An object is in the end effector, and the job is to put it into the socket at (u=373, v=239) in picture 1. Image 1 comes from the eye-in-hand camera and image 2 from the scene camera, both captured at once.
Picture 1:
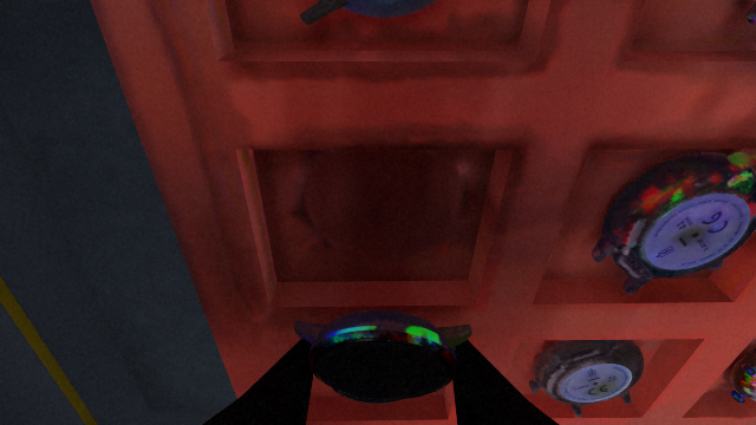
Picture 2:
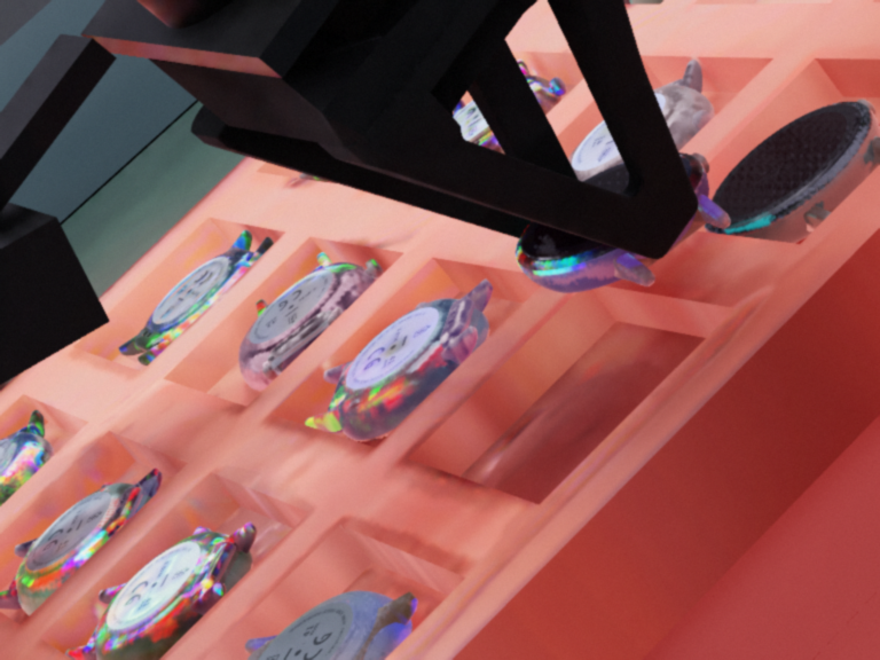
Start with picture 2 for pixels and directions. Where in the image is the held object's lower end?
(628, 248)
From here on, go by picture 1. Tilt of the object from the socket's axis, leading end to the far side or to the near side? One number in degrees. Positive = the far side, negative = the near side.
-9
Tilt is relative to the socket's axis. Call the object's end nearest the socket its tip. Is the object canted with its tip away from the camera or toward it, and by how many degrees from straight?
Tip toward the camera, 9°
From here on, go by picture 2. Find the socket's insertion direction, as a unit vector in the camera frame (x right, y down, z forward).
[0.61, 0.72, 0.33]
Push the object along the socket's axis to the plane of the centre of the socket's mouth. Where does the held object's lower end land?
(658, 286)
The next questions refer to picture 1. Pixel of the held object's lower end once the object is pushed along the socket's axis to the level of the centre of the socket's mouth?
(382, 310)
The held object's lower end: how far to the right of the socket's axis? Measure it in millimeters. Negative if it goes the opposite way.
2.3
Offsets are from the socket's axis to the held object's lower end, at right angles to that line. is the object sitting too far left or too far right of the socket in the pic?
too far right
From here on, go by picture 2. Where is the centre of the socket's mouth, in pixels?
(565, 387)
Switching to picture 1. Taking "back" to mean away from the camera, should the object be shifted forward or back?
forward
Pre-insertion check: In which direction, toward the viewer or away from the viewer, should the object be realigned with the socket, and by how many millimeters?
Toward the viewer, 30.1 mm
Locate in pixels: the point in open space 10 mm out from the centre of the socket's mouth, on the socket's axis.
(373, 262)
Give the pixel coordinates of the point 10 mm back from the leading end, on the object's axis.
(381, 370)
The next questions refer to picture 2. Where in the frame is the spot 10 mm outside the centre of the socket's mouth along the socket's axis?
(536, 352)
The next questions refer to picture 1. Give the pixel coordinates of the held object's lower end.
(383, 338)
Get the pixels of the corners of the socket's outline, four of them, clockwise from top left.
(233, 147), (514, 148), (477, 306), (269, 306)
